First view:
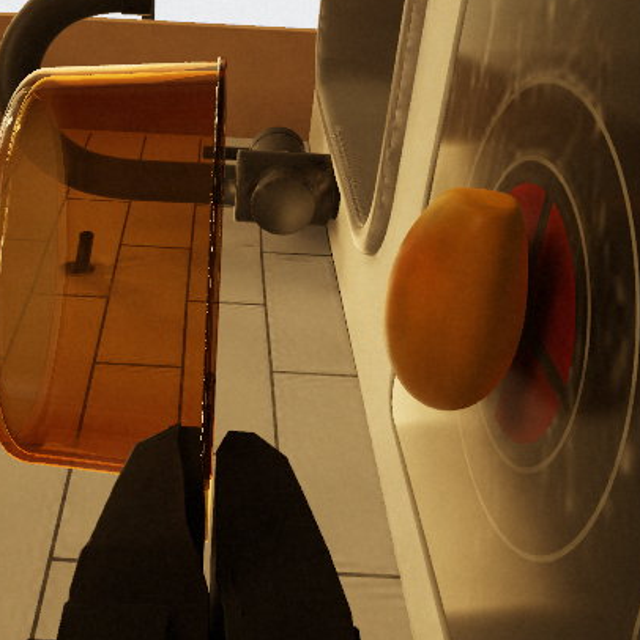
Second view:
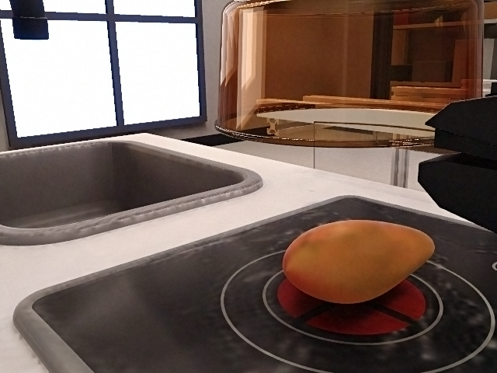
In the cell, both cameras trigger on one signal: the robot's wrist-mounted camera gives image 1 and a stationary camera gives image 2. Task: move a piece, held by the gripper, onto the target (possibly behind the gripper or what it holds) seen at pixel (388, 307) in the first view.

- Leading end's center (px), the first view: (217, 270)
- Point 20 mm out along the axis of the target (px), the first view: (285, 302)
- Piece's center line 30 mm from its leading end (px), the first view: (68, 264)
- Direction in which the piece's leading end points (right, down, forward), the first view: [1.00, 0.04, 0.00]
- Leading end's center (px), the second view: (343, 123)
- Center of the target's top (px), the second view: (353, 225)
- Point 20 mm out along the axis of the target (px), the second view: (355, 167)
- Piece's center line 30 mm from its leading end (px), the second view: (345, 27)
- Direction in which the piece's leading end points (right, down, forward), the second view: [0.03, 0.96, 0.27]
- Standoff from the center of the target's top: 34 mm
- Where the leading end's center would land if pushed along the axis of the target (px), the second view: (340, 219)
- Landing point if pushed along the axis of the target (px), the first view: (383, 279)

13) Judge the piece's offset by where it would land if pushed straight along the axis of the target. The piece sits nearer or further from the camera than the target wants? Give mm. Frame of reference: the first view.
Further, 5 mm.

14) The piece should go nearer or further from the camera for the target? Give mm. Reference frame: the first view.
Nearer, 5 mm.

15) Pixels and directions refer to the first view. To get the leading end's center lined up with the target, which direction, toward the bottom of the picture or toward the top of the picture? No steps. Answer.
Down

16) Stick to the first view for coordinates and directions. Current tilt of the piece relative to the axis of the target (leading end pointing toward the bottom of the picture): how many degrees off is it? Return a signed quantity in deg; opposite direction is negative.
-1
